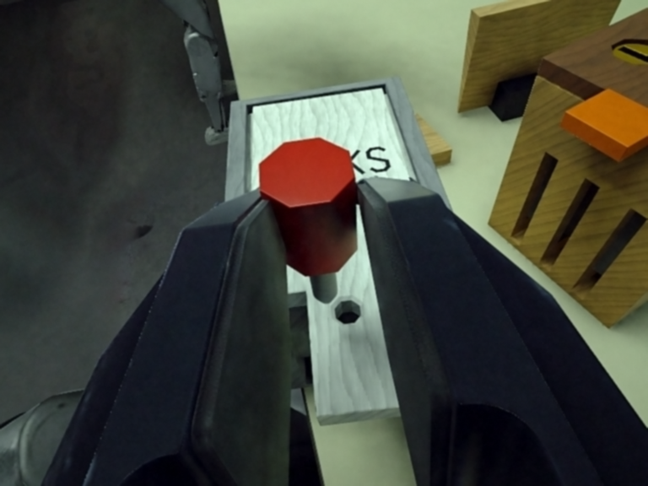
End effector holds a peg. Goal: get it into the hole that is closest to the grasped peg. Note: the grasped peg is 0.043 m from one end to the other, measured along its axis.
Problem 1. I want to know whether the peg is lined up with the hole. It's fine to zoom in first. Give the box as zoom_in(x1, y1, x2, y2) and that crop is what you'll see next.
zoom_in(230, 210, 390, 370)
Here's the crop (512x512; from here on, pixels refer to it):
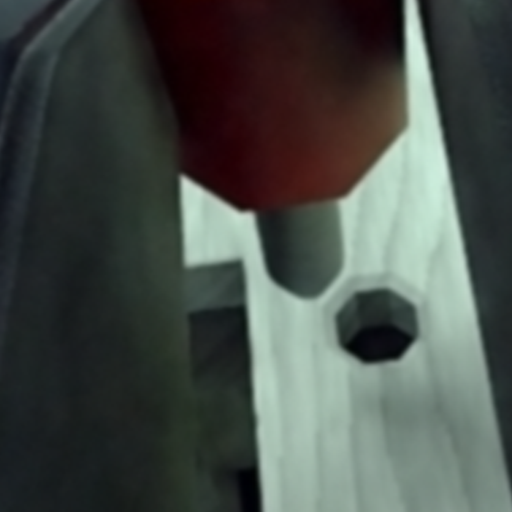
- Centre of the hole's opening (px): (376, 319)
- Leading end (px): (308, 283)
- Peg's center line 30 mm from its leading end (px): (268, 34)
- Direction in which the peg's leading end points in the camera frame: [0.08, 0.59, 0.81]
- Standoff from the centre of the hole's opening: 15 mm
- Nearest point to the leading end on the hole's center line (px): (365, 229)
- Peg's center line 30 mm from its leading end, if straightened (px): (257, 26)
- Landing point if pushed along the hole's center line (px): (325, 369)

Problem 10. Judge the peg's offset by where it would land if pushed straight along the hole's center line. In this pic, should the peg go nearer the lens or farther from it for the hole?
Farther

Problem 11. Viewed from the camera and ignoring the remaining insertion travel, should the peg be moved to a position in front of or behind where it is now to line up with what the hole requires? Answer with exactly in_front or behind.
behind

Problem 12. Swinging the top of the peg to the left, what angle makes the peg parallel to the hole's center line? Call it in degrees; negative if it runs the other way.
1

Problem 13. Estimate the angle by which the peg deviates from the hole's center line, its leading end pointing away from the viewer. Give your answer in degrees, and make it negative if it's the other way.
1
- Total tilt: 2 degrees
